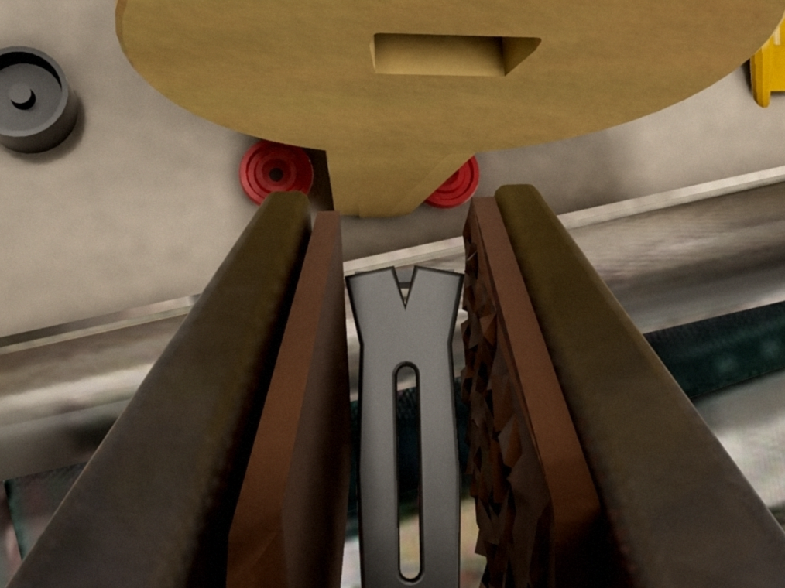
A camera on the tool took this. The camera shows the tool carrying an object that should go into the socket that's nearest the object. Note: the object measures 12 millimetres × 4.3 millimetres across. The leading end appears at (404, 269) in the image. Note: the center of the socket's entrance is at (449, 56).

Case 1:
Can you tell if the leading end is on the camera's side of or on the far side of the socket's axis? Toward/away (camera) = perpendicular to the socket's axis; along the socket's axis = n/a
camera's side

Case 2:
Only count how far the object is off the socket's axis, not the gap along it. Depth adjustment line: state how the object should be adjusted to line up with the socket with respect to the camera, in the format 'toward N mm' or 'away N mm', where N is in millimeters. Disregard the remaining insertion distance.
away 2.7 mm

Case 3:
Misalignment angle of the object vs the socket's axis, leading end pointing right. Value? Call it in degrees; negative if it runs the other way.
1

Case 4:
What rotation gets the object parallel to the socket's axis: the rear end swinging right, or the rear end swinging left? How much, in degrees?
1 deg right

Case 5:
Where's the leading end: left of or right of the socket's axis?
left

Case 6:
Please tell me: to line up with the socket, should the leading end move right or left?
right

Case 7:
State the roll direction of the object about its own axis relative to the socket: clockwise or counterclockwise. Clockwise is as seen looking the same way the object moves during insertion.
counterclockwise

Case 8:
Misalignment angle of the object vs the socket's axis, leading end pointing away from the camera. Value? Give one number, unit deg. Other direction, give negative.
3

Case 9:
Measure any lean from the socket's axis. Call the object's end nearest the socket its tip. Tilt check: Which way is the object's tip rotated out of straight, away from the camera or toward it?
The tip is rotated 3° away from the camera.

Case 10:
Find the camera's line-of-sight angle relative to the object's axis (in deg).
76

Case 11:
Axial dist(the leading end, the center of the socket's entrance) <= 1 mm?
no

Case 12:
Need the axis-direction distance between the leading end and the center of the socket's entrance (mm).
23.8

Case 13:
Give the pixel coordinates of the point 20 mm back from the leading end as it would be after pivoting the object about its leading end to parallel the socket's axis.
(412, 470)

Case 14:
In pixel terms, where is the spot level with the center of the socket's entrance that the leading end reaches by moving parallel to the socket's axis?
(395, 48)
